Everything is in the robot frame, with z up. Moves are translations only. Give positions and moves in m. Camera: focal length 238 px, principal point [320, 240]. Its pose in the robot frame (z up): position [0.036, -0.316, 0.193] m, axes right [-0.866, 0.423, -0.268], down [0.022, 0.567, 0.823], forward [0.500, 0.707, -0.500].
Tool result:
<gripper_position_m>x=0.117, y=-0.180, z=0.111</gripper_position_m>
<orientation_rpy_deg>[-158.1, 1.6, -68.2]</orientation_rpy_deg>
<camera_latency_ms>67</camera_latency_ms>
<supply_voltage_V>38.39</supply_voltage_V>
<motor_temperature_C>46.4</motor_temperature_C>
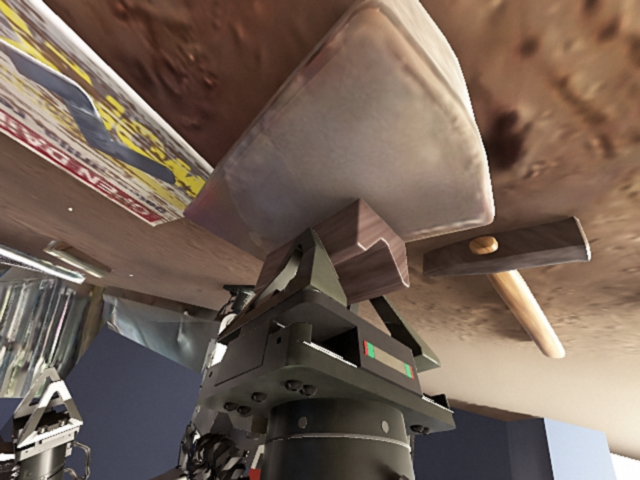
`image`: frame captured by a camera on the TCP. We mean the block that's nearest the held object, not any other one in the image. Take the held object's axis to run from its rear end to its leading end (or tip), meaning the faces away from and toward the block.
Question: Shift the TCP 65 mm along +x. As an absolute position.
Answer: x=0.182, y=-0.180, z=0.111

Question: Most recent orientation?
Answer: [-158.1, 1.6, -68.2]
